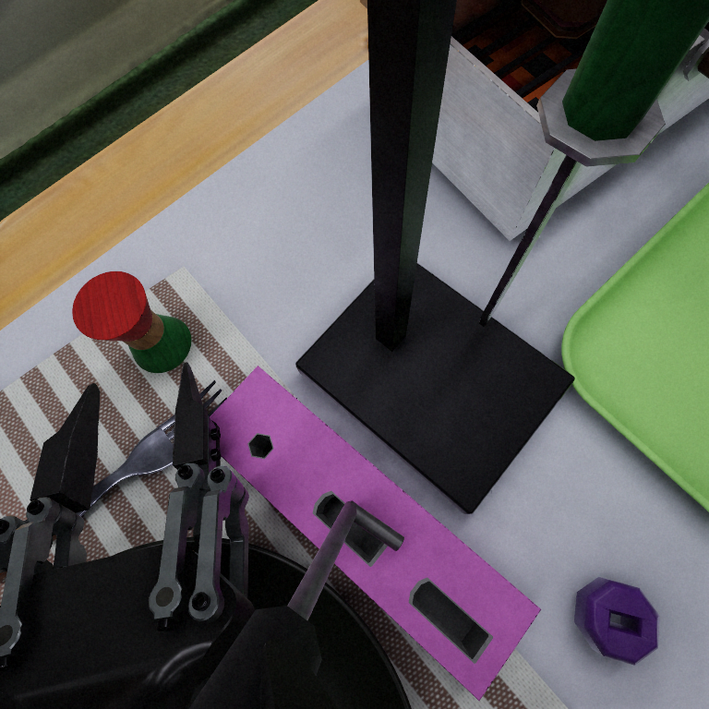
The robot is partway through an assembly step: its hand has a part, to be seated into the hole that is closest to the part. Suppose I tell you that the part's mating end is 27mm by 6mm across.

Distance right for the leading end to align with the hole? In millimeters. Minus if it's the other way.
-11
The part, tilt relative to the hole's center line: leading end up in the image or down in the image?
Up
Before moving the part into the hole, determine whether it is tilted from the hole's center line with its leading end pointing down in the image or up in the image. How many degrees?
Up, 19.1°
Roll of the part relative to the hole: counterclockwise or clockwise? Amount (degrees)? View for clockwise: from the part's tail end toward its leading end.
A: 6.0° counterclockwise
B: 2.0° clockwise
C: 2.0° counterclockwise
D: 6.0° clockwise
A
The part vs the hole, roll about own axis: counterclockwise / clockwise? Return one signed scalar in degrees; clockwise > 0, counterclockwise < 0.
-6.0
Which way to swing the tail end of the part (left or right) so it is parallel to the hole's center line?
Right
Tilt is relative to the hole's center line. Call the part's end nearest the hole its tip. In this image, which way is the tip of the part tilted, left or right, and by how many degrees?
Right, 7.0 degrees
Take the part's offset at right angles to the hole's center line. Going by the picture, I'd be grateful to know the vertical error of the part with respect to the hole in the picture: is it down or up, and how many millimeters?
Up, 2 mm
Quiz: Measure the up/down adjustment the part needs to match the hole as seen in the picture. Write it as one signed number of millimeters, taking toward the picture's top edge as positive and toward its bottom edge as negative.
-2 mm
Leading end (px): (373, 522)
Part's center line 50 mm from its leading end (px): (351, 583)
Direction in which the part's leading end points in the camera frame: [0.17, -0.03, 0.99]
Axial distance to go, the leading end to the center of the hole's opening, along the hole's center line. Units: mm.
Hard to tell from nearly end-on: roughly 11 to 34 mm. A look from the side would settle it.
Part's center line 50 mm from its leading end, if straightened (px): (370, 526)
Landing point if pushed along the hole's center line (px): (373, 520)
